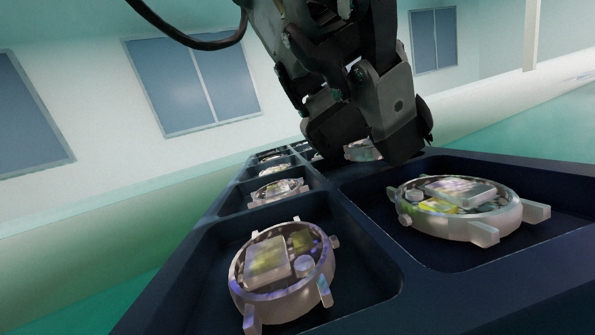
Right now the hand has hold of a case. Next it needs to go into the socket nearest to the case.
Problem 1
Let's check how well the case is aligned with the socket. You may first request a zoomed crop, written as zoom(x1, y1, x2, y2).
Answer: zoom(280, 0, 560, 280)
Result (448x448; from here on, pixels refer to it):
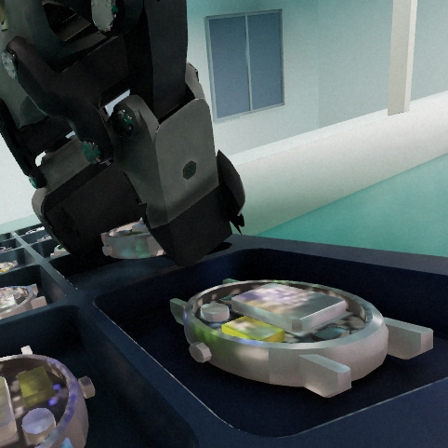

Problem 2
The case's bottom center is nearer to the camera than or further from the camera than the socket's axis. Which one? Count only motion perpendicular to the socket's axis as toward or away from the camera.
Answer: Nearer

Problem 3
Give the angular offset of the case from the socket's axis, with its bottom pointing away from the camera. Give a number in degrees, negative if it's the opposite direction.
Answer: -1

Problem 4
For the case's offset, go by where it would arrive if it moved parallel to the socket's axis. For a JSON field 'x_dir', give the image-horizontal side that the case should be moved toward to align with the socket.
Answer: left

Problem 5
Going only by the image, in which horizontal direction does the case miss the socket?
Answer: Rightward
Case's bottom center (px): [150, 247]
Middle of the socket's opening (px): [123, 254]
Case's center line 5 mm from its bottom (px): [148, 236]
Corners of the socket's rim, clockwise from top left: [46, 260], [148, 230], [239, 244], [82, 293]
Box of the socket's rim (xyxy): [46, 230, 239, 293]
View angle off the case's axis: 76°
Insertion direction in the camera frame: [0.26, 0.93, 0.25]
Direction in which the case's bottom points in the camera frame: [0.26, 0.94, 0.22]
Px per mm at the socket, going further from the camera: 0.6
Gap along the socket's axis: 2.6 mm
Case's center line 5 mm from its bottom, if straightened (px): [148, 236]
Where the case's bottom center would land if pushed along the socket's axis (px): [151, 253]
